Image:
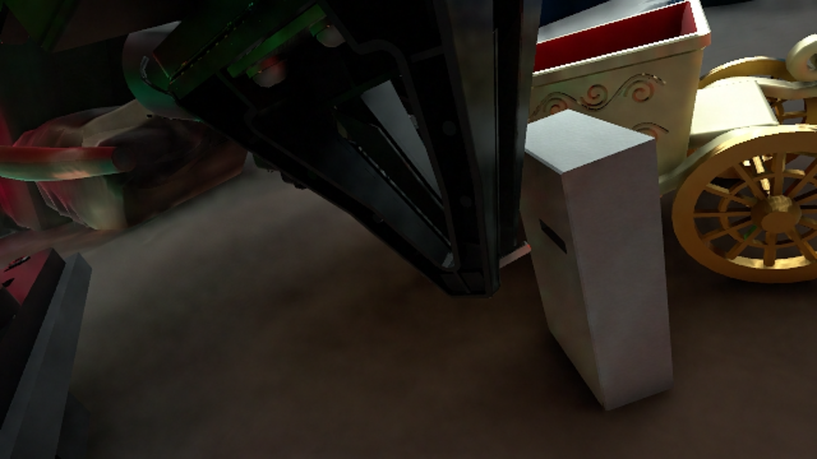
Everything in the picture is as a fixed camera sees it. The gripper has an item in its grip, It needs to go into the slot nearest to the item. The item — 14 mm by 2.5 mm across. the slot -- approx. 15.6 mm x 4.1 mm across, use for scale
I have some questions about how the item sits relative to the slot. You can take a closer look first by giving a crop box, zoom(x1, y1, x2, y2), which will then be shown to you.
zoom(480, 170, 610, 300)
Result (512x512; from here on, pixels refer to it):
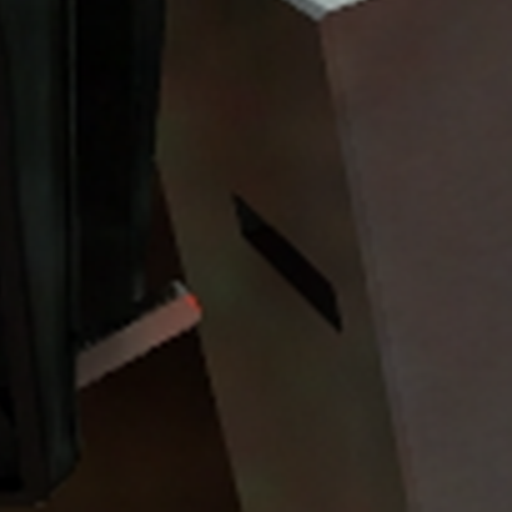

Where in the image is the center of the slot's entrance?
[284, 258]

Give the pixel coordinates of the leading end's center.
[190, 298]

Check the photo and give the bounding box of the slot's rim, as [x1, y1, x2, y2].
[233, 192, 341, 335]

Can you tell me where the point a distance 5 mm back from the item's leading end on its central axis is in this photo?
[124, 335]

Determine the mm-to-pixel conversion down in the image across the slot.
15.1

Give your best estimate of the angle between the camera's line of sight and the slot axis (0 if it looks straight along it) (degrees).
74.1 deg

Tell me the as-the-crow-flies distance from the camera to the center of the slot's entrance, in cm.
11.6 cm

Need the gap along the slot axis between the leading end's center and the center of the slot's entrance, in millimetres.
6.8 mm

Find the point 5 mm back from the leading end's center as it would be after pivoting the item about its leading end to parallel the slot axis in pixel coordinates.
[120, 324]

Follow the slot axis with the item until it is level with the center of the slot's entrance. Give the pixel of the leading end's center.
[286, 262]

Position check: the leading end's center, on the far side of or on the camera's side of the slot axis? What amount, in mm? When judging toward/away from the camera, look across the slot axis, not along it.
0.0 mm

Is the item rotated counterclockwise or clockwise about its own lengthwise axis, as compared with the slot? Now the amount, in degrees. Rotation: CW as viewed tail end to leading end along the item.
counterclockwise, 8.6 deg

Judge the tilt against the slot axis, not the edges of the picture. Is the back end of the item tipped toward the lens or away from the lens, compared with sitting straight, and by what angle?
Away from the lens, 10.6°

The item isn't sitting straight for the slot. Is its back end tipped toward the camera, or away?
Away

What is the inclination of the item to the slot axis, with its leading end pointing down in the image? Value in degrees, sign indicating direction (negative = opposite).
-9.1

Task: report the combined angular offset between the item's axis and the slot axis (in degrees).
13.9 deg
